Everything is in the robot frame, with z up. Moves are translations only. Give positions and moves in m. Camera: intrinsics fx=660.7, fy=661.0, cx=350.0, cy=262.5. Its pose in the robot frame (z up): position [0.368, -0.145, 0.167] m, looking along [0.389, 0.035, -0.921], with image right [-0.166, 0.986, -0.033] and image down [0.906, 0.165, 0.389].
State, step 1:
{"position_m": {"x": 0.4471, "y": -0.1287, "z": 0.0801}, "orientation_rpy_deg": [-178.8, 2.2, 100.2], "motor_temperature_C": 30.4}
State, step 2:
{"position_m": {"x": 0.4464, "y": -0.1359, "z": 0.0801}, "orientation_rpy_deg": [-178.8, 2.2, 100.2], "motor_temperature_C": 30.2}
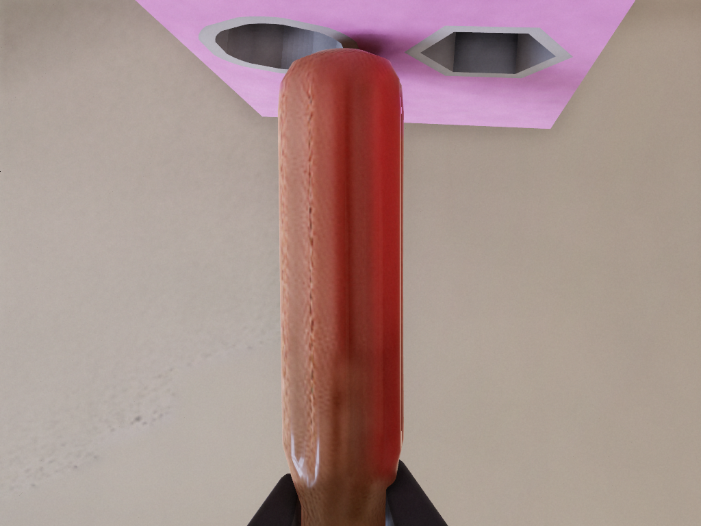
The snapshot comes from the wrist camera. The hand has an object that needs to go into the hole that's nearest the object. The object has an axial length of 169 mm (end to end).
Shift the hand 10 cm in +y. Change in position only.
{"x": 0.0000, "y": 0.1000, "z": 0.0000}
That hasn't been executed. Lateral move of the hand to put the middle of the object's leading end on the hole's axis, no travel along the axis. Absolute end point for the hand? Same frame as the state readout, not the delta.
{"x": 0.4487, "y": -0.1447, "z": 0.0768}
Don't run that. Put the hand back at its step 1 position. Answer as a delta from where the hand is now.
{"x": 0.0007, "y": 0.0072, "z": 0.0000}
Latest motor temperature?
30.2 C
